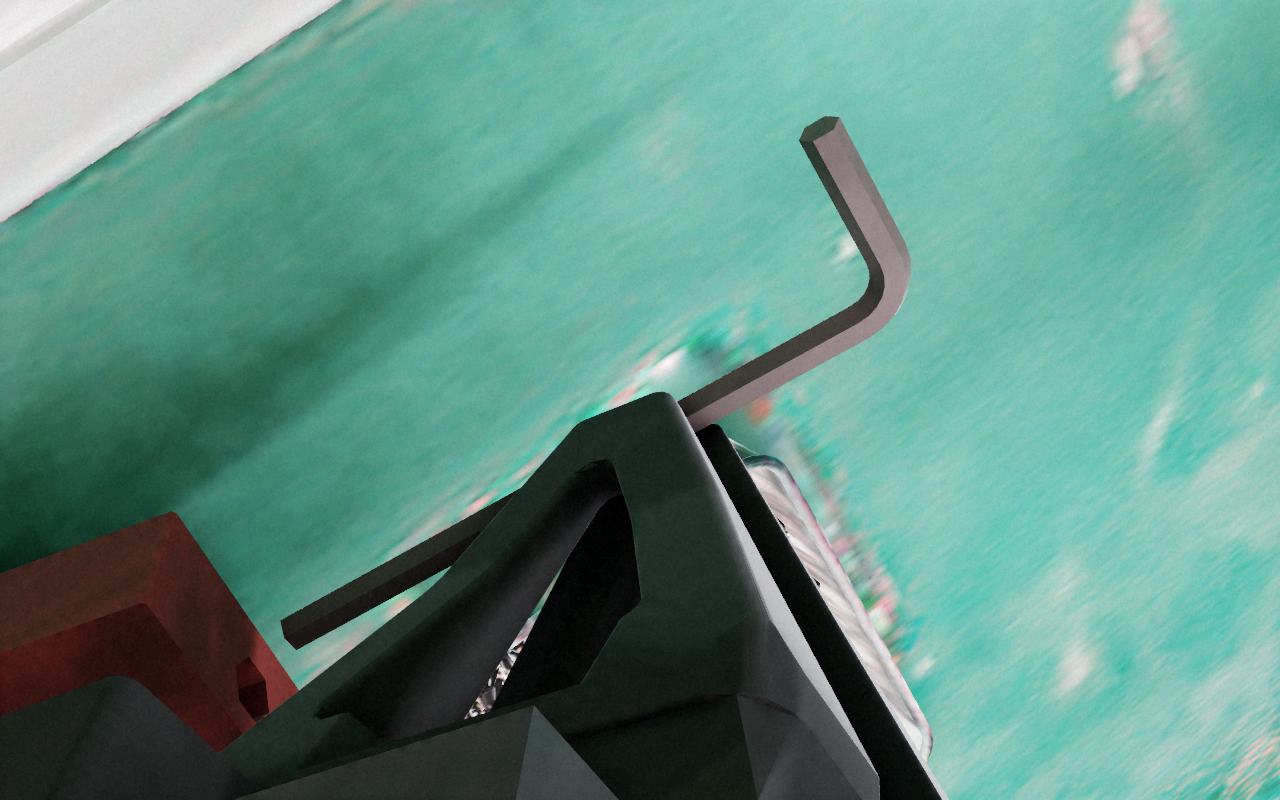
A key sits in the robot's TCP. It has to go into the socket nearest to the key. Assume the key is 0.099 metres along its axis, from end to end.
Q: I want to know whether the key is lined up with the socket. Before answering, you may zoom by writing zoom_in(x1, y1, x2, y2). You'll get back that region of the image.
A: zoom_in(190, 460, 530, 800)
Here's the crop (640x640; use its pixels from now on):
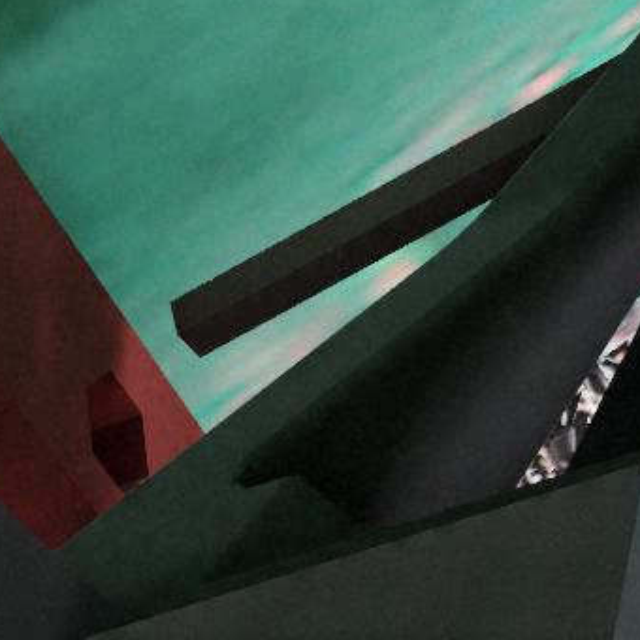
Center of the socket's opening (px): (117, 432)
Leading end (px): (192, 325)
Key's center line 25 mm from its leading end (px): (473, 171)
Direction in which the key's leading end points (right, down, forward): [-0.86, 0.48, 0.18]
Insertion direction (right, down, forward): [-0.94, 0.34, 0.10]
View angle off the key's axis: 62 degrees
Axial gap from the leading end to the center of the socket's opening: 7.0 mm
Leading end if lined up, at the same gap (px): (204, 402)
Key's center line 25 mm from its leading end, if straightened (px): (503, 216)
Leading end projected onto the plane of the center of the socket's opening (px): (106, 355)
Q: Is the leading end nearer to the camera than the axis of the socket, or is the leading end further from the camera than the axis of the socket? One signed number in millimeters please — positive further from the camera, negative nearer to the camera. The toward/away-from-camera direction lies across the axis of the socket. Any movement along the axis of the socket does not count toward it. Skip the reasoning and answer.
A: 2.1
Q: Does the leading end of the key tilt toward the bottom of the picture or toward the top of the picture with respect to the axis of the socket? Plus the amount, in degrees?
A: Down, 9 degrees
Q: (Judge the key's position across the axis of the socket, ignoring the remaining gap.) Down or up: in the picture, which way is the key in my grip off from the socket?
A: up
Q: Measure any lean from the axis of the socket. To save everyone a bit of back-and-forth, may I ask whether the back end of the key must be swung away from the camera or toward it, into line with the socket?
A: Away
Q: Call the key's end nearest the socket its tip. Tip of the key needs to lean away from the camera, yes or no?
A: No
